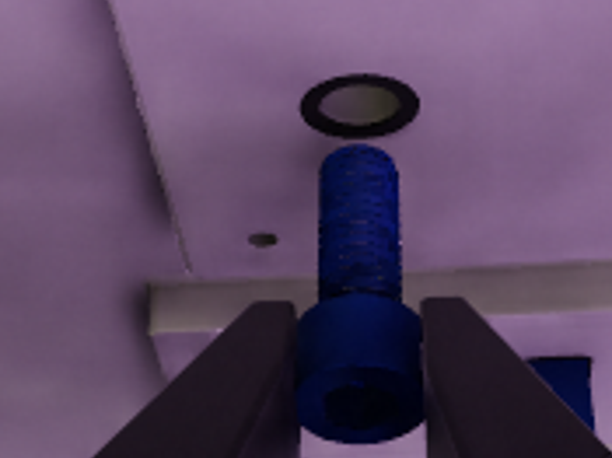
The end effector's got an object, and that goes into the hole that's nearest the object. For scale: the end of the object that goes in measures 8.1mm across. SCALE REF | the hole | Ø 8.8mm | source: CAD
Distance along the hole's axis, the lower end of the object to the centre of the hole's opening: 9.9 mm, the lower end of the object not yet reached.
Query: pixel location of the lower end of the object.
(359, 171)
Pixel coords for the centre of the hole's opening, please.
(359, 107)
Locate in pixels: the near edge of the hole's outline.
(358, 85)
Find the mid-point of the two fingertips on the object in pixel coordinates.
(372, 327)
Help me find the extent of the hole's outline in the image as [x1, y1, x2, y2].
[319, 85, 400, 128]
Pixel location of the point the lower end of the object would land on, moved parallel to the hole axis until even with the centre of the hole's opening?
(356, 90)
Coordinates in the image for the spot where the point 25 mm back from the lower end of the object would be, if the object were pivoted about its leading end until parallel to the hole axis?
(368, 403)
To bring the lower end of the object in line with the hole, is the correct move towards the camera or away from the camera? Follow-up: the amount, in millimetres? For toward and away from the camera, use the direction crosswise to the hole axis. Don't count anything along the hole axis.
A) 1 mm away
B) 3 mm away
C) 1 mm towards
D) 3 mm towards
B
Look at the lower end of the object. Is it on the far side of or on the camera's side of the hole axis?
camera's side
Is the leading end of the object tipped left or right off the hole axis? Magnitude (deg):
right, 1°
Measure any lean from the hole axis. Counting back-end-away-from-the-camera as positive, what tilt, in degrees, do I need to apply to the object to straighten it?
12 degrees
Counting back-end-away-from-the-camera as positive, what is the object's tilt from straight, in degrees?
-12 degrees
